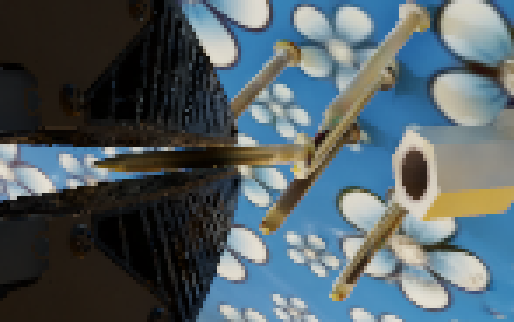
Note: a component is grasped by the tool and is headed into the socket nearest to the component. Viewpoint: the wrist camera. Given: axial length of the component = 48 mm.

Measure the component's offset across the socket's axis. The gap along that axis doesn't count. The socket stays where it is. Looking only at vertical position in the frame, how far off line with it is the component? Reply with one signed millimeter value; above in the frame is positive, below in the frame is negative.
+7.1 mm
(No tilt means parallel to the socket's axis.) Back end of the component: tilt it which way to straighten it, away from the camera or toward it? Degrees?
Toward the camera, 4°
